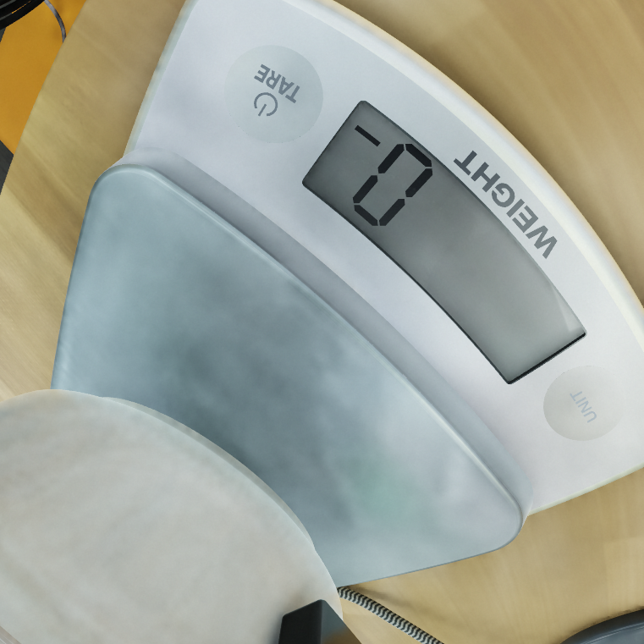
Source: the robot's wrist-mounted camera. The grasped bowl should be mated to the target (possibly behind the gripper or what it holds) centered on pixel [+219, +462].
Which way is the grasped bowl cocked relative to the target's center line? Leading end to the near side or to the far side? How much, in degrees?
near side, 7.4°
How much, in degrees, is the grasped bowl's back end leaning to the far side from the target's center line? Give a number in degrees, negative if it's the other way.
+7.4
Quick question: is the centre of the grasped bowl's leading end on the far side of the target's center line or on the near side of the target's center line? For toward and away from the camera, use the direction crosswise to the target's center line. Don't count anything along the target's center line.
near side
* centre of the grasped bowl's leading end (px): (190, 498)
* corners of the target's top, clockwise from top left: (102, 137), (545, 538), (270, 599), (44, 414)
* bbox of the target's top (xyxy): [44, 137, 545, 599]
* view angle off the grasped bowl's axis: 72.6°
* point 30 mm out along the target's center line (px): (171, 528)
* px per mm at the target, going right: 2.9
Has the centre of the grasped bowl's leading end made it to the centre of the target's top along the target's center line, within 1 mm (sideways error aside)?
no
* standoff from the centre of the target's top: 21.9 mm
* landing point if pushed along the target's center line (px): (226, 448)
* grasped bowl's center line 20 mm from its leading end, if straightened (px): (152, 549)
